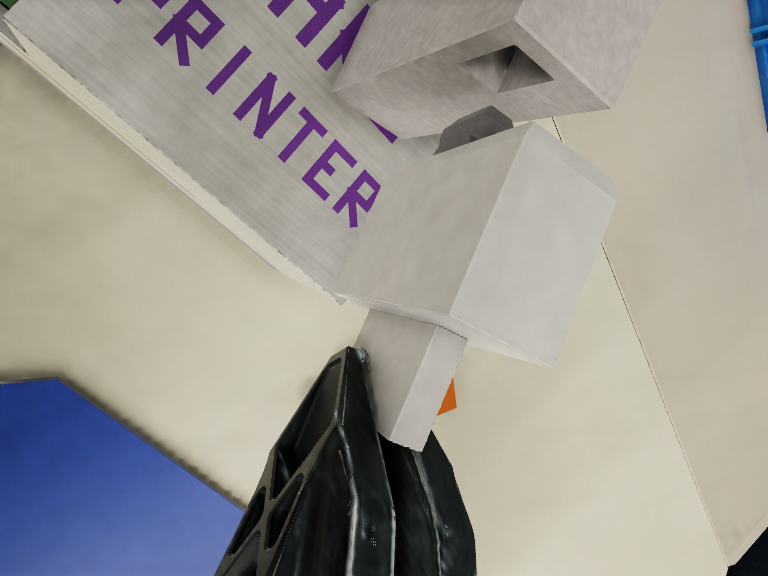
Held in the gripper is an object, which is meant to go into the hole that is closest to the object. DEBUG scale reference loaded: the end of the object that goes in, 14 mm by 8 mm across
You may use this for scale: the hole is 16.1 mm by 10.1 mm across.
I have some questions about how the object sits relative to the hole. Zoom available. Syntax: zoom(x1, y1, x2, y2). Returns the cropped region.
zoom(230, 10, 640, 420)
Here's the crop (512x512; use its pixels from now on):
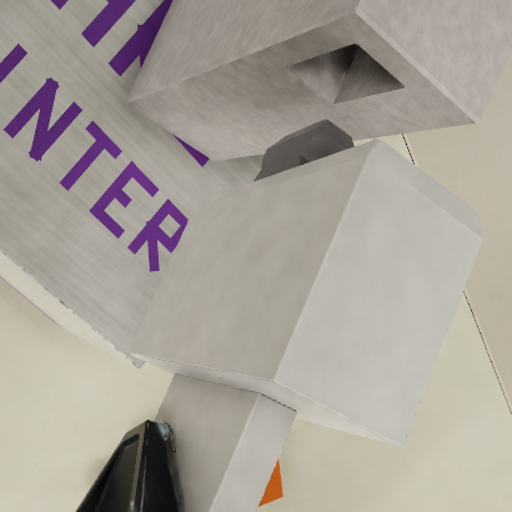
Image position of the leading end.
[317, 135]
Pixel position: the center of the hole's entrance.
[342, 76]
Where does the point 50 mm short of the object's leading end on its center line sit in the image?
[185, 442]
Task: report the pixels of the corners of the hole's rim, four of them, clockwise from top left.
[284, 67], [356, 43], [406, 87], [331, 104]
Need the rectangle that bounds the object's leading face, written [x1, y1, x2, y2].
[279, 113, 359, 155]
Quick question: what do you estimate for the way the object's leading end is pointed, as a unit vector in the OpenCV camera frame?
[0.40, -0.91, 0.12]
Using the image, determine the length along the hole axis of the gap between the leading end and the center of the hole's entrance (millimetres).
6.9 mm
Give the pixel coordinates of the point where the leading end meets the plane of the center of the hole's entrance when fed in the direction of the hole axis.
[336, 94]
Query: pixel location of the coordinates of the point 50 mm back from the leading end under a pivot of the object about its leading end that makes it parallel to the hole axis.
[179, 438]
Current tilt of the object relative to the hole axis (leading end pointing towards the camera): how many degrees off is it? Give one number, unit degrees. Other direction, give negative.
-5
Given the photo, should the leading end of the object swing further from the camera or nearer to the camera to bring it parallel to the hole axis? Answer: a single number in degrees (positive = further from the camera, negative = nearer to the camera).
-5
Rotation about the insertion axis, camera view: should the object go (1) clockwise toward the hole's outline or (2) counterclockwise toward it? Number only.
1
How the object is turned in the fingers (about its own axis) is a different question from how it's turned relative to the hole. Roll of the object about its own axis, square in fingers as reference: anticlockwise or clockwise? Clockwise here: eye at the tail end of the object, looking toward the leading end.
anticlockwise
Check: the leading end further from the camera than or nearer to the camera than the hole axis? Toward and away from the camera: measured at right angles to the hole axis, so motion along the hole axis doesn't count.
further
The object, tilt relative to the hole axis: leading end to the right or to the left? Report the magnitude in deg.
left, 1 degree
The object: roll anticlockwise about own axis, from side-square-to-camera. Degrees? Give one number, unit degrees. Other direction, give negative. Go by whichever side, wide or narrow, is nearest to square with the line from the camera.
-26
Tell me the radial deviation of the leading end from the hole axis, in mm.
5.8 mm
